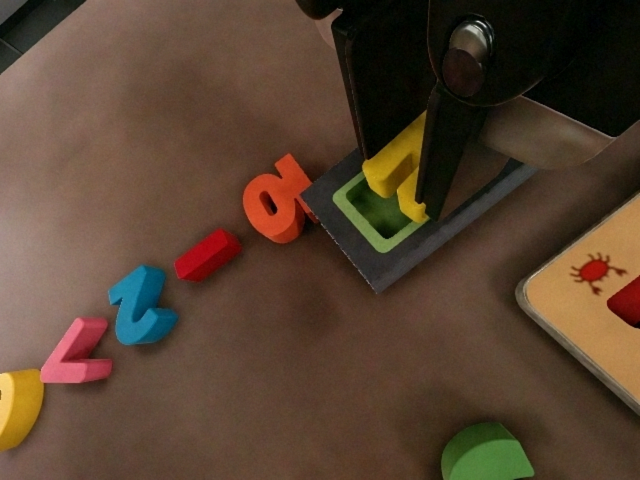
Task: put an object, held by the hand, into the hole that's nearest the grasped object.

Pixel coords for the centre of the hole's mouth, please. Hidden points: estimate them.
(402, 185)

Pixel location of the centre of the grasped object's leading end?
(428, 167)

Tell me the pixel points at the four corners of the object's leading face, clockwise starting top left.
(434, 113), (500, 144), (420, 226), (366, 186)

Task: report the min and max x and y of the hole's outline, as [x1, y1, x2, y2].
[342, 136, 470, 241]

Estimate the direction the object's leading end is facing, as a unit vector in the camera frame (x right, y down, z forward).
[0.37, 0.25, 0.89]

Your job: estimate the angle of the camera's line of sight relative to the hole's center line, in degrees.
30.6°

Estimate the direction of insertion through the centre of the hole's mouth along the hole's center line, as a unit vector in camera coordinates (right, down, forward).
[0.30, 0.31, 0.90]

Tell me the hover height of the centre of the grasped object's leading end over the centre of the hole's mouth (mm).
3.6 mm

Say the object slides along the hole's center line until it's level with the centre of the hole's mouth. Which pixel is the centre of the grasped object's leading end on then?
(426, 173)

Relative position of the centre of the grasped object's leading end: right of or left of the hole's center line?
right

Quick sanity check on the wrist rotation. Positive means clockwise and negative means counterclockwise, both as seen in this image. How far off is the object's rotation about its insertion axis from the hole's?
-6.4°

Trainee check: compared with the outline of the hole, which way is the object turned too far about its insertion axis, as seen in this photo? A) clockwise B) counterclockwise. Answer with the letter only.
B

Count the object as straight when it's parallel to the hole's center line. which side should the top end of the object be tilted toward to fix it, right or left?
right

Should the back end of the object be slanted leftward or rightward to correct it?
It should be slanted rightward.

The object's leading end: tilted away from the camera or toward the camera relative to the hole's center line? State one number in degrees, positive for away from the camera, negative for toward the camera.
4.3

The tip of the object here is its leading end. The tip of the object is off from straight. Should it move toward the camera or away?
toward

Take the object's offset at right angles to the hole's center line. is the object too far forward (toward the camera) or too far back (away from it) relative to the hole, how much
too far back, 4.8 mm

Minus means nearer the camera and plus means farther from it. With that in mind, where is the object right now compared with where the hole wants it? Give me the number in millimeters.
+4.8 mm
